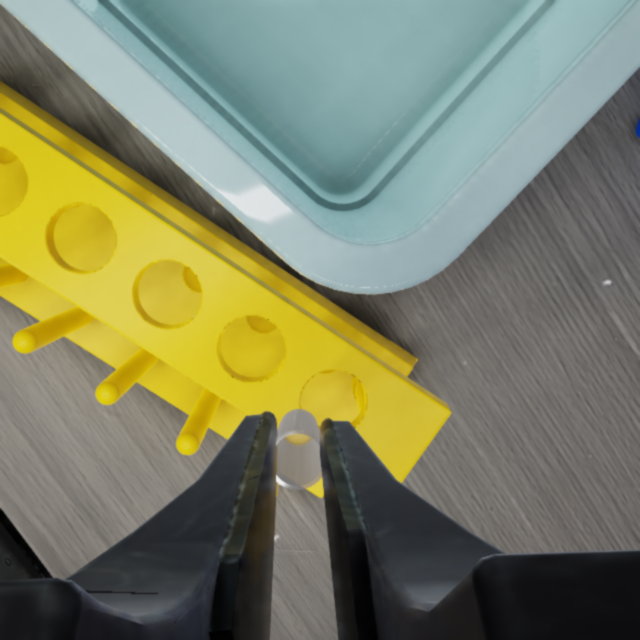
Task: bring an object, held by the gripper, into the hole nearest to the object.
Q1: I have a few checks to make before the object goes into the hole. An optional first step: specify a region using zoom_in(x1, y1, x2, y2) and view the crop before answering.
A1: zoom_in(150, 340, 350, 540)
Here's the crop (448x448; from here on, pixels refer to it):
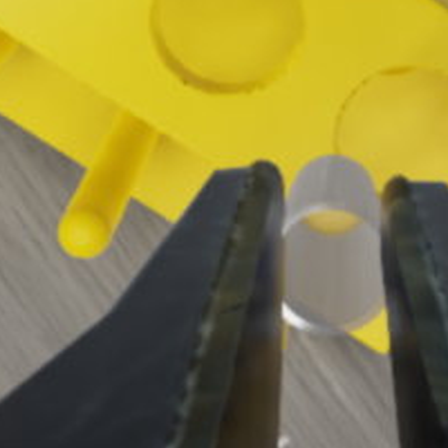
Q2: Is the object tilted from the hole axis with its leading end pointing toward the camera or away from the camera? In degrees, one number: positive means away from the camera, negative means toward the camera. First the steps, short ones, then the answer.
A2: Leading end at (333, 194)
50 mm back along its center line: (331, 236)
If it were straight, that would be at (332, 332)
The difference has a component of 92.4 px toward the camera
At about 9.11 px/mm, that's 92.4 / 9.11 = 10.1 mm
Its back end leans asin(10.1 / 50) = 12° that way, so its leading end points away from the camera
Answer: 12
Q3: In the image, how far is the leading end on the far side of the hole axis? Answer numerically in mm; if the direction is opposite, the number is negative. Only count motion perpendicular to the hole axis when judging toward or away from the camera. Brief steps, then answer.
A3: Leading end at (333, 194), hole at (411, 140)
Gap along the axis ≈ 15.6 mm
Pushed straight in, it lands at (333, 162)
Its miss has a component of 16.3 px away from the camera
Scale that way ≈ 6.66 px/mm
Offset = 16.3 / 6.66 = 2.4 mm
Answer: 2.4
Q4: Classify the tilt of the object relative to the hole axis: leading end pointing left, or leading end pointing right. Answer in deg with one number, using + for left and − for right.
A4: 1
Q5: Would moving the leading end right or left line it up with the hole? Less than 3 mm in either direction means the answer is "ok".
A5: right
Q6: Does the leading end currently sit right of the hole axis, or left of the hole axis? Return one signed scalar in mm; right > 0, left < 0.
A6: -11.6
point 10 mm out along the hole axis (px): (414, 158)
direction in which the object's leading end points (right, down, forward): [-0.03, 0.06, 1.00]
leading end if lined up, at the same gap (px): (416, 169)
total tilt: 12°
